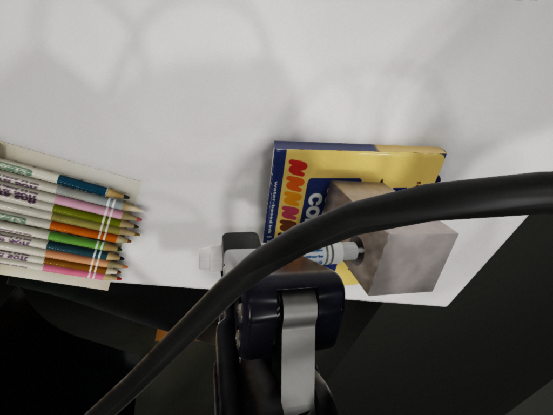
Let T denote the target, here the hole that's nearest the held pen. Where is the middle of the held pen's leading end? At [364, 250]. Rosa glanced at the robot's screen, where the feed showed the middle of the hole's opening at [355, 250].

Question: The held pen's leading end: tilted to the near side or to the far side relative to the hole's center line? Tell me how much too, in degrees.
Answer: 0°
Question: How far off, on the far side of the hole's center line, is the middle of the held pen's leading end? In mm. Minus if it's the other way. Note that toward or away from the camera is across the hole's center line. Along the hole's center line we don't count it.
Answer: -13
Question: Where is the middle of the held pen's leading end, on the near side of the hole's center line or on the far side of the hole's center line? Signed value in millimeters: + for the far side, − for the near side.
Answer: -13
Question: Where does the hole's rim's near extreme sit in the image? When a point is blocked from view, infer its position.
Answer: [364, 250]
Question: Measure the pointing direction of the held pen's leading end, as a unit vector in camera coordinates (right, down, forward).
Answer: [0.96, -0.01, 0.28]
